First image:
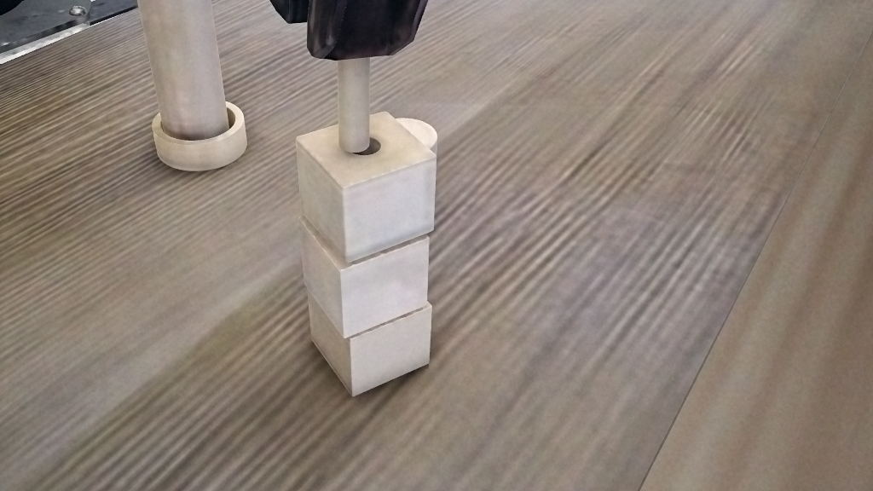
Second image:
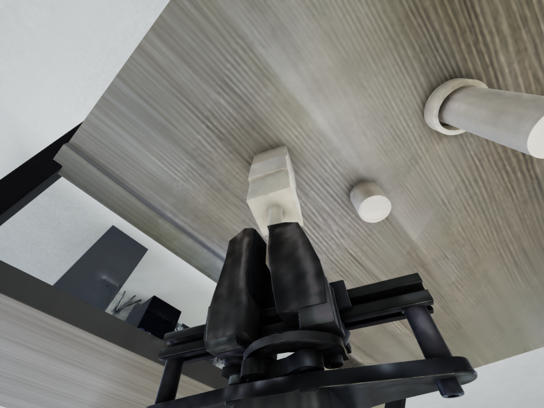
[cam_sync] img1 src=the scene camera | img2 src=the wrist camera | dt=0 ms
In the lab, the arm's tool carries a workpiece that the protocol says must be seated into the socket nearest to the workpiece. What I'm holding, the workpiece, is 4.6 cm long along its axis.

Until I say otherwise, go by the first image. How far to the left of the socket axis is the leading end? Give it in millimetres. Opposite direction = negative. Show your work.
Leading end at [354, 145], socket at [364, 145]
Gap along the axis ≈ 0.7 mm
Pushed straight in, it lands at [354, 147]
Its miss has a component of 10.0 px to the left
Scale that way ≈ 3.55 px/mm
Offset = 10.0 / 3.55 = 2.8 mm
=> 2.8
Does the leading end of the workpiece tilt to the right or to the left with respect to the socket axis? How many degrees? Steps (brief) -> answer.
Leading end at [354, 145]
20 mm back along its center line: [353, 81]
If it were straight, that would be at [352, 81]
The difference has a component of 1.7 px to the right
At about 3.77 px/mm, that's 1.7 / 3.77 = 0.5 mm
Its rear end leans asin(0.5 / 20) = 1° that way, so its leading end points to the left
=> 1 deg left
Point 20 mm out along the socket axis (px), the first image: [362, 82]
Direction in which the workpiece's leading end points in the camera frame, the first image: [-0.06, 0.77, 0.64]
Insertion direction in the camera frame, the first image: [-0.04, 0.77, 0.63]
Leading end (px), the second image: [275, 209]
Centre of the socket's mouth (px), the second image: [275, 212]
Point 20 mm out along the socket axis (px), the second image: [275, 232]
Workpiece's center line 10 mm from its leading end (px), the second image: [275, 218]
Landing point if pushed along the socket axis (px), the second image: [275, 209]
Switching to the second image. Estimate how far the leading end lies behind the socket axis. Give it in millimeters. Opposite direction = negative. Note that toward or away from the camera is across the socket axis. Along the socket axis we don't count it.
-2.9
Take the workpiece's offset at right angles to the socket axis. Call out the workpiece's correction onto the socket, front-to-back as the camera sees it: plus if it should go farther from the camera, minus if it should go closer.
+2.9 mm
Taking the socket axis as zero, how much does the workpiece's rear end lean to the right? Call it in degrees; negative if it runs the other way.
-1
